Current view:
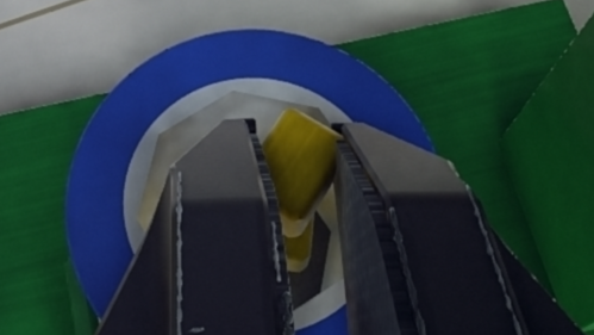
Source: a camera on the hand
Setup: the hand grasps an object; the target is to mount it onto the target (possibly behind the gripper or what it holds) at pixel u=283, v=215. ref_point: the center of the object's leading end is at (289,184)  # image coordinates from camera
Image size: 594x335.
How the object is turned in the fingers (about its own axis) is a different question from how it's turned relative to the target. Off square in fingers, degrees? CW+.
+34.1°

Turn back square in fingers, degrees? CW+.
-34.1°

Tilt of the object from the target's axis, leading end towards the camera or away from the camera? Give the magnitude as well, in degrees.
Towards, 0.3°

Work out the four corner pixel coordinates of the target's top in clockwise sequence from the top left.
(257,171), (318,179), (310,261), (247,253)

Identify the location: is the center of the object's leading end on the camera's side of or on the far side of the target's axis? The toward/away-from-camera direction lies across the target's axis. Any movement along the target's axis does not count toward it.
Camera's side

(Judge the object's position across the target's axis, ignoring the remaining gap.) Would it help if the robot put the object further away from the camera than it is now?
Yes

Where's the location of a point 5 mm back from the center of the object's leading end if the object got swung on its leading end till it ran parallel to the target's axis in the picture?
(292,170)

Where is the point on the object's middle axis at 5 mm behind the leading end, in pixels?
(292,170)

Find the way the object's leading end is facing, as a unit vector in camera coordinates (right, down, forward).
[0.05, 0.44, 0.89]

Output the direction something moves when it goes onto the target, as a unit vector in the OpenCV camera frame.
[0.06, 0.44, 0.90]

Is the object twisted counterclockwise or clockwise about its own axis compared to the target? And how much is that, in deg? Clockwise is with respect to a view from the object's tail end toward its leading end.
Clockwise, 25.1°

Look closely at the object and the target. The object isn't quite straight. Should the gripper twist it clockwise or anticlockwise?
anticlockwise

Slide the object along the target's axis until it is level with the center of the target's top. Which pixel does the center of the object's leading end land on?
(280,231)

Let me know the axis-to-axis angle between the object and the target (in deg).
0.3°
